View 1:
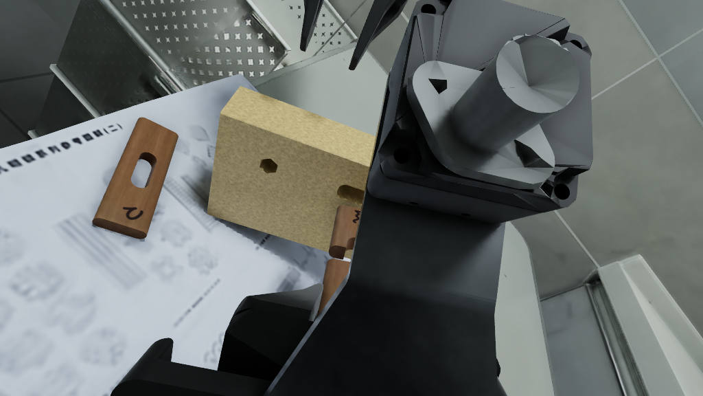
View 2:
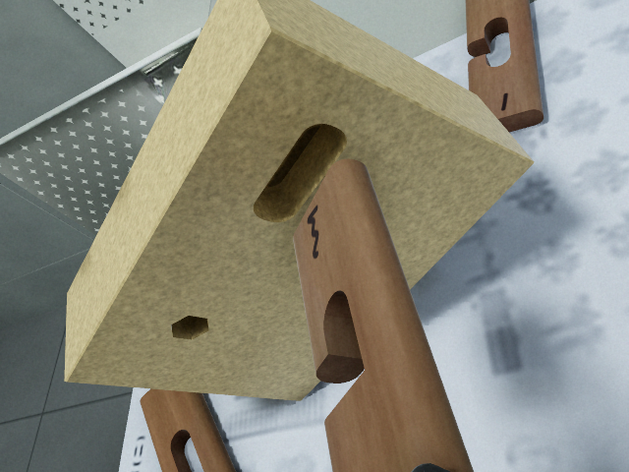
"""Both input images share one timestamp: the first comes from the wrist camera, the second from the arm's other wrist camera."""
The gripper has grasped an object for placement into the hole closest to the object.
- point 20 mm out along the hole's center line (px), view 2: (320, 232)

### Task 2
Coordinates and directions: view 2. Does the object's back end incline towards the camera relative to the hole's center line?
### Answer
yes

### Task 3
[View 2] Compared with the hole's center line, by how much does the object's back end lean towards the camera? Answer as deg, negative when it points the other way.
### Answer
+5
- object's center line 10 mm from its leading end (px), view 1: (357, 223)

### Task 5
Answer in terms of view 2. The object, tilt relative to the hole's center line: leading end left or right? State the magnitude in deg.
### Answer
right, 6°

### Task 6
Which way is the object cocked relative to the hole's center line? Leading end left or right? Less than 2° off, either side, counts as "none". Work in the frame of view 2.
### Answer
right
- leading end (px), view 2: (328, 207)
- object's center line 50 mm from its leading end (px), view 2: (375, 391)
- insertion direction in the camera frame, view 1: [0.10, -0.66, 0.75]
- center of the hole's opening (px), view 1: (360, 197)
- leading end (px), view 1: (358, 214)

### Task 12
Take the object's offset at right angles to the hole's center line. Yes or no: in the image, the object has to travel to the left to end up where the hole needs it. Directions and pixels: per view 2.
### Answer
Yes

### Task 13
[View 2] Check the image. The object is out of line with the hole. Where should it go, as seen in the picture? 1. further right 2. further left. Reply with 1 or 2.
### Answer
2

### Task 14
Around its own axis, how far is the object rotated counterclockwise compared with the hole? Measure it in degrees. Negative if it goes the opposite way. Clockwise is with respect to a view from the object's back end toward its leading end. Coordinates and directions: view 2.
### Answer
+9
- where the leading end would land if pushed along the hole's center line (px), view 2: (316, 177)
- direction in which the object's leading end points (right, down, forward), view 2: [-0.14, -0.68, 0.72]

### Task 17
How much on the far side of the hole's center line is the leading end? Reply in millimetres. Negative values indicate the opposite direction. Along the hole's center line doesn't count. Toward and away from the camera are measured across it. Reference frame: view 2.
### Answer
+3

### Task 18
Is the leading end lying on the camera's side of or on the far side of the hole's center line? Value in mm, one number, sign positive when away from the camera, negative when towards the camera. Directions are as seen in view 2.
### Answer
+3
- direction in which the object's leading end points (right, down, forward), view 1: [0.08, -0.55, 0.83]
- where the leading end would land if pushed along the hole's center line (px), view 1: (359, 202)
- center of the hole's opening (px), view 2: (298, 176)
